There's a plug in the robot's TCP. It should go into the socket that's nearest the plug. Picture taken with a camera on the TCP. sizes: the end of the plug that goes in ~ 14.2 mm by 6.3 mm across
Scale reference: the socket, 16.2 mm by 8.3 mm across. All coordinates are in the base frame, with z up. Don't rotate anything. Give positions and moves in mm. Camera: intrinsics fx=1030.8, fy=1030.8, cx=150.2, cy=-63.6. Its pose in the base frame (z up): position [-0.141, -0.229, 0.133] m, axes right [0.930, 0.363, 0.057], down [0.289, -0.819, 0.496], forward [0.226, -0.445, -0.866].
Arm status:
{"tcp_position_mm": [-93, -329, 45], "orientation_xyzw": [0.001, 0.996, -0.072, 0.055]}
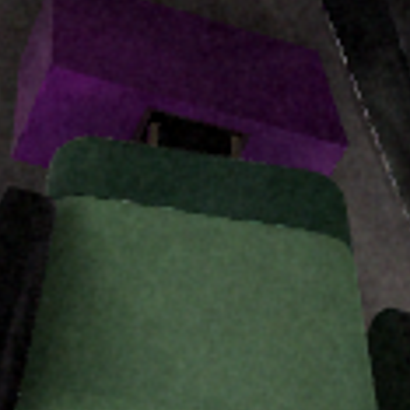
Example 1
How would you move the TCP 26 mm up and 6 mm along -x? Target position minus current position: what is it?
[-6, 0, 26]

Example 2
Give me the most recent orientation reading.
[0.001, 0.996, -0.072, 0.055]

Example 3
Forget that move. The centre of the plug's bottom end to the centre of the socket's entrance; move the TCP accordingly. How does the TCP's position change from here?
[2, -5, -7]
